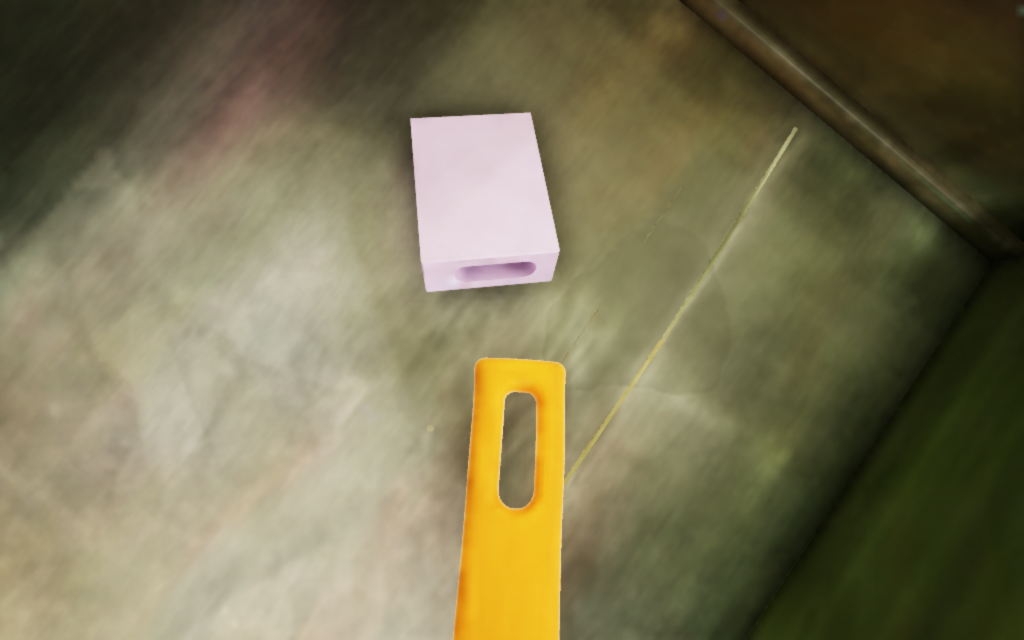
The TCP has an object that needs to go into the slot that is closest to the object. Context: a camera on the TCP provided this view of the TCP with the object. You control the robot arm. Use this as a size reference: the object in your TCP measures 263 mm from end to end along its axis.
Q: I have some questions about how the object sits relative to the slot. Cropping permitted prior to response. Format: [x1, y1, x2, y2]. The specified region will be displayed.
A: [300, 80, 860, 640]
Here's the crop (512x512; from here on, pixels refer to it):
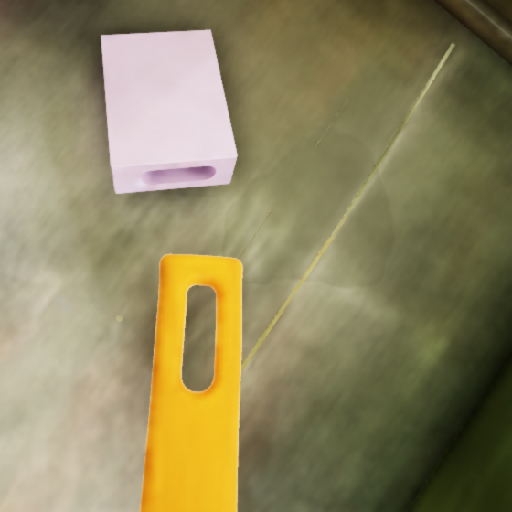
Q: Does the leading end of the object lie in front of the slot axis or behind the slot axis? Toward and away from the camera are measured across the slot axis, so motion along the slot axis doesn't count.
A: In front
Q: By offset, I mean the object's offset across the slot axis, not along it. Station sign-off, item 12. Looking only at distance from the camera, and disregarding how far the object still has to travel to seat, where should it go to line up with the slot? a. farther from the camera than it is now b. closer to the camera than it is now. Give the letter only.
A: a
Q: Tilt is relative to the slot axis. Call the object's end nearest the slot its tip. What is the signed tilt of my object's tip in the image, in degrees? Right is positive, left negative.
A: 11°
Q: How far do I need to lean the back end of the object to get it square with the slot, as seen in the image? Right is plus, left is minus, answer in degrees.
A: 11°
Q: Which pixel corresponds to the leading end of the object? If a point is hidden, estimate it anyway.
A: (201, 256)
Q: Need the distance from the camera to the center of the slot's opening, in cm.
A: 13.8 cm
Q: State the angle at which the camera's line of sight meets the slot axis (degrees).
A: 59
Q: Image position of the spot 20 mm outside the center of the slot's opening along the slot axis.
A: (187, 238)
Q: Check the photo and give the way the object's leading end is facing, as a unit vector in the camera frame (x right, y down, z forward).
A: [0.05, -0.90, 0.43]
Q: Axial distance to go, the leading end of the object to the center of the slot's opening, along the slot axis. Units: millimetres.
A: 27.2 mm
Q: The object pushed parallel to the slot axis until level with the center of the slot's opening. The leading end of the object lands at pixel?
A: (187, 167)
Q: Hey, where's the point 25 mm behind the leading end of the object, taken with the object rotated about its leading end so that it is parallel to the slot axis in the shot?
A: (216, 354)
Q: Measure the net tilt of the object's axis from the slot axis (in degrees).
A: 11
